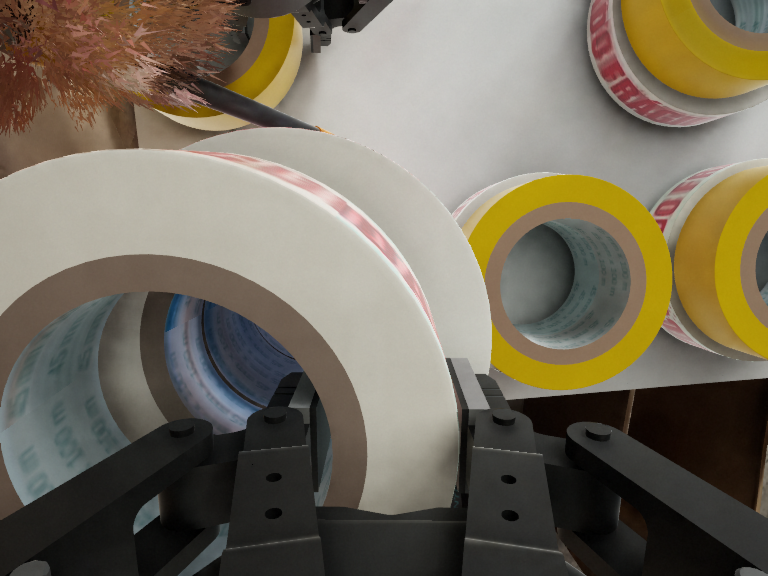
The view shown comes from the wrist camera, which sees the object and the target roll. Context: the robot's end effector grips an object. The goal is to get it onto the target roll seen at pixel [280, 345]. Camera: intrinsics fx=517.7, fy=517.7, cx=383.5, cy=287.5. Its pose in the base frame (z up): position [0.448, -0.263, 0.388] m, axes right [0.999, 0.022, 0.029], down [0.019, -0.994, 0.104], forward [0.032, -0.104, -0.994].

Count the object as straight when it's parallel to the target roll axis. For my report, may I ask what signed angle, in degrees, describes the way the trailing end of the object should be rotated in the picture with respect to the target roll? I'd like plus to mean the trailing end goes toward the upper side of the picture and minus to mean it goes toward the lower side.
+8°
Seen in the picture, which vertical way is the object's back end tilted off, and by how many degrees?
Down, 8°
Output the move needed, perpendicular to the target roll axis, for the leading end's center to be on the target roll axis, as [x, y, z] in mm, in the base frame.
[16.0, 7.9, 0.0]
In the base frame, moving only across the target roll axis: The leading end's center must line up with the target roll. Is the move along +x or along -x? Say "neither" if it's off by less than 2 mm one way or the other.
+x
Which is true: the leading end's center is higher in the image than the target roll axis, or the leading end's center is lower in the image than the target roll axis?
lower
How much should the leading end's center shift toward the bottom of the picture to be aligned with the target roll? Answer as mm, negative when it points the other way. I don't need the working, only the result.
-7.5
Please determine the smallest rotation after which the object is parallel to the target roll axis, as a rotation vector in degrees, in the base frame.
[-8, 2, 0]
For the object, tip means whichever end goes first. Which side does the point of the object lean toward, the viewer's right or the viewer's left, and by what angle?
The viewer's right, 2°
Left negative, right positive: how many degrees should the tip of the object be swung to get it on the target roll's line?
-2°
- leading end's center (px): (222, 377)
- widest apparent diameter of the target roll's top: 431 px
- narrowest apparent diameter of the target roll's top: 415 px
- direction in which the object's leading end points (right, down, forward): [0.00, -0.24, 0.97]
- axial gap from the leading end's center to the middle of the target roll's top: 13.8 mm
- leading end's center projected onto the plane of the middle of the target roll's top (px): (233, 366)
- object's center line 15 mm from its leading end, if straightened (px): (207, 392)
